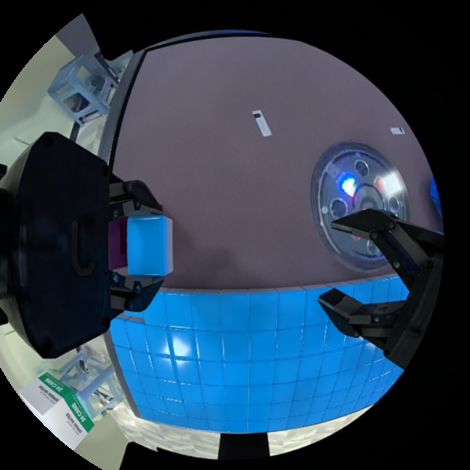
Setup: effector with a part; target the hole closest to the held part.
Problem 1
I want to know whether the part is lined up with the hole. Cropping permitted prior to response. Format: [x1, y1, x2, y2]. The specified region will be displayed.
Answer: [70, 150, 250, 330]
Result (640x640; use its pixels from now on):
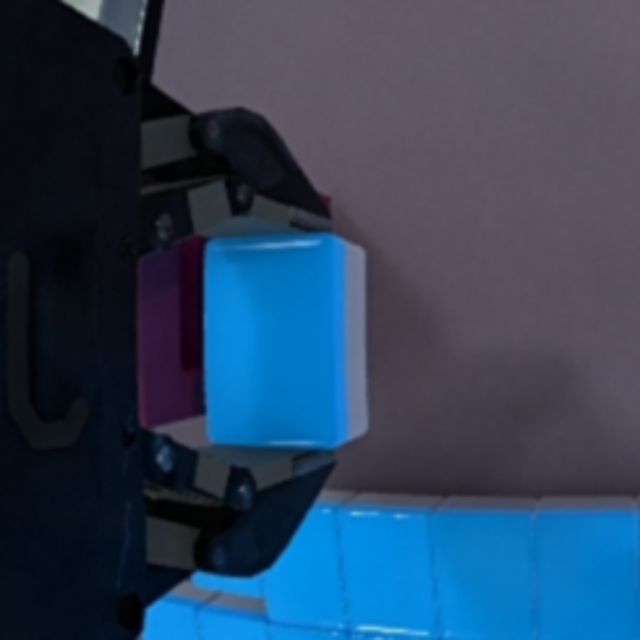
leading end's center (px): [227, 341]
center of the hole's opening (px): [208, 277]
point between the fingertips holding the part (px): [287, 341]
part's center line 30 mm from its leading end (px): [327, 340]
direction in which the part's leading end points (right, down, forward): [-1.00, 0.02, -0.03]
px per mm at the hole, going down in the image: 3.6

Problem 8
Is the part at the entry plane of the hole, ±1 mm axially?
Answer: no
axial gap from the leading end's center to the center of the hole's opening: 0.93 cm
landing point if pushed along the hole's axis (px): [200, 341]

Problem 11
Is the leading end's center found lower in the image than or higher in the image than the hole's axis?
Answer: lower

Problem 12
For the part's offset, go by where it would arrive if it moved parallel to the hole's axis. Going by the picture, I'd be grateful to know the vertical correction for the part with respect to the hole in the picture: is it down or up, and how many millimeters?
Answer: Up, 17.5 mm

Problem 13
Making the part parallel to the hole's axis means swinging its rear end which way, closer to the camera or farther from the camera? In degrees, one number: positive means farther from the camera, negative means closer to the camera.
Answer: -3.7

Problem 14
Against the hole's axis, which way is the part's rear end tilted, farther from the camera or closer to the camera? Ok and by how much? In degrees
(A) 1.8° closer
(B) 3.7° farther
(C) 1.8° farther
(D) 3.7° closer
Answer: B

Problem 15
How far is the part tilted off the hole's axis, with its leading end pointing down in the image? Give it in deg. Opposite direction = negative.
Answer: -0.5

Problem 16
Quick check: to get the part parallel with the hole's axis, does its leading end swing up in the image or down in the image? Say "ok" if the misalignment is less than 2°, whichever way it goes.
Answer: ok

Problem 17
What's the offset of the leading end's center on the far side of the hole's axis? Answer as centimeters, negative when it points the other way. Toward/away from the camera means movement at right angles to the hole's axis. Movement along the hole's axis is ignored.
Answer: -0.53

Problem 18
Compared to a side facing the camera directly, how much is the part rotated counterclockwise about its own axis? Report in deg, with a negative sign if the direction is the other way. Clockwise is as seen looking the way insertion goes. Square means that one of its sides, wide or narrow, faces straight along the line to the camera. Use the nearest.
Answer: +0.1
